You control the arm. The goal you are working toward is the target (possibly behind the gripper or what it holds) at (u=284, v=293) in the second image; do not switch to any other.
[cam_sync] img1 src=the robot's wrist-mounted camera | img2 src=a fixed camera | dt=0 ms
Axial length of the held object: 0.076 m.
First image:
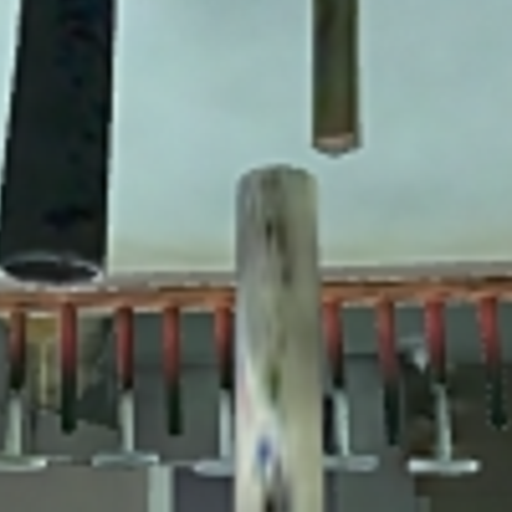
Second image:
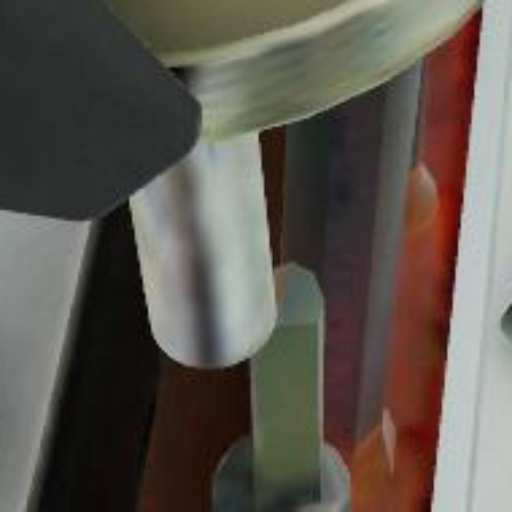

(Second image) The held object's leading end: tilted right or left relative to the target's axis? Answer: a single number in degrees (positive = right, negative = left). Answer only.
5
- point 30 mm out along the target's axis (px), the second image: [294, 111]
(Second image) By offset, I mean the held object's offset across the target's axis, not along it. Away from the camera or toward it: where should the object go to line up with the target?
Away from it
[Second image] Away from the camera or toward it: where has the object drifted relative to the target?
Toward it
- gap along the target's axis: 8 mm
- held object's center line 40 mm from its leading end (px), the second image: [177, 52]
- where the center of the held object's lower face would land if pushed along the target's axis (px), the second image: [212, 362]
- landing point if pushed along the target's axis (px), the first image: [276, 134]
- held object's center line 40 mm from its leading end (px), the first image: [278, 444]
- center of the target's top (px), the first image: [336, 148]
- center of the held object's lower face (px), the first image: [277, 184]
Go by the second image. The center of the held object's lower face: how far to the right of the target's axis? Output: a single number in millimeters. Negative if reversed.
-7
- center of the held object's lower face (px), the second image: [213, 315]
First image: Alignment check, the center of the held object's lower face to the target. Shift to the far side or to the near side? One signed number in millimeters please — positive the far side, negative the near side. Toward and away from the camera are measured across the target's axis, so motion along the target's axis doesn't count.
6
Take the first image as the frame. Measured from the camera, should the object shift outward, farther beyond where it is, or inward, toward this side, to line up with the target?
Outward
